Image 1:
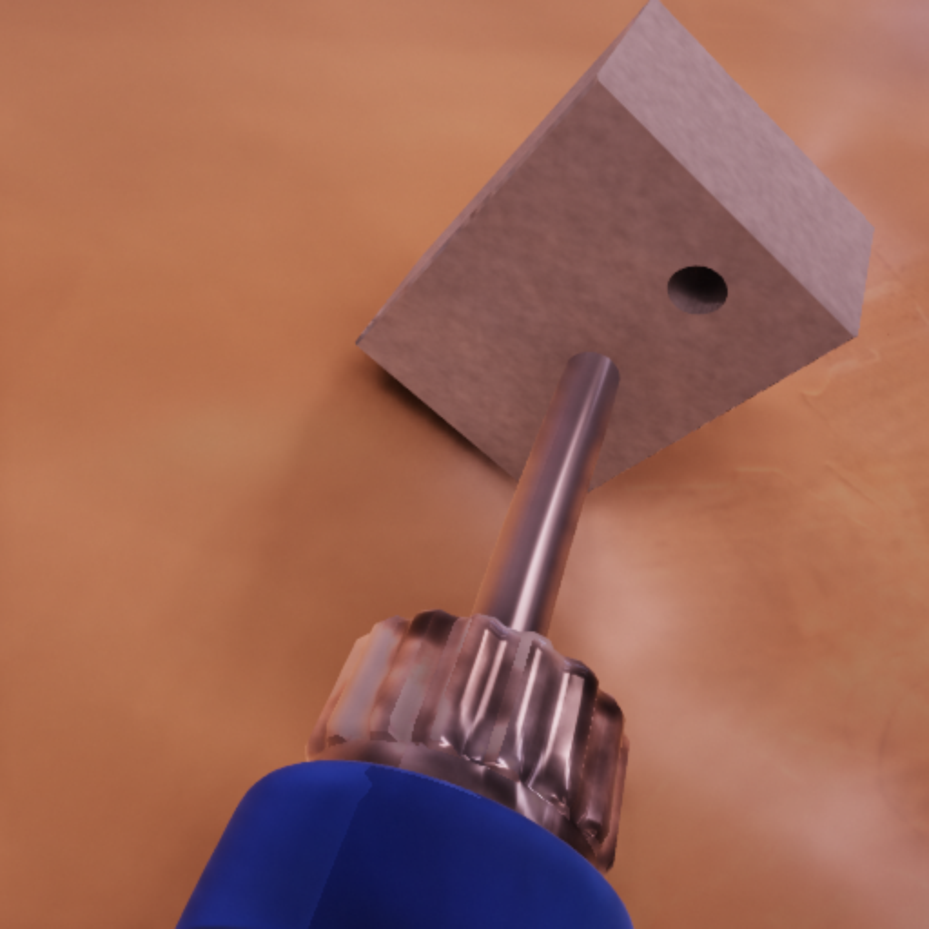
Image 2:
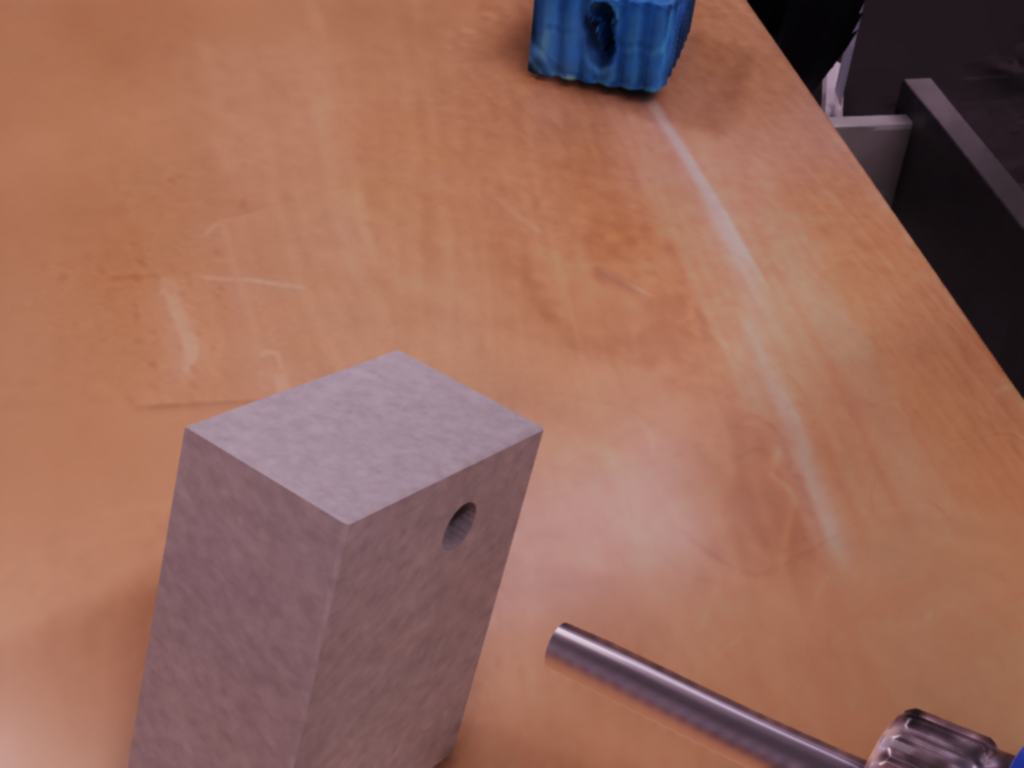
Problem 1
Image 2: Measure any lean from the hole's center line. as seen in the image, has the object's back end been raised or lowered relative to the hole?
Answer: it's been raised.

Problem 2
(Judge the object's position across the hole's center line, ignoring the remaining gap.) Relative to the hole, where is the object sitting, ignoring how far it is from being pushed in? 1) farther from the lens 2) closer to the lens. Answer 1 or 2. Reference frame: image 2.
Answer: 2

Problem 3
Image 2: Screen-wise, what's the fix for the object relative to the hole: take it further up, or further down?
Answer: Take it further up on the screen.
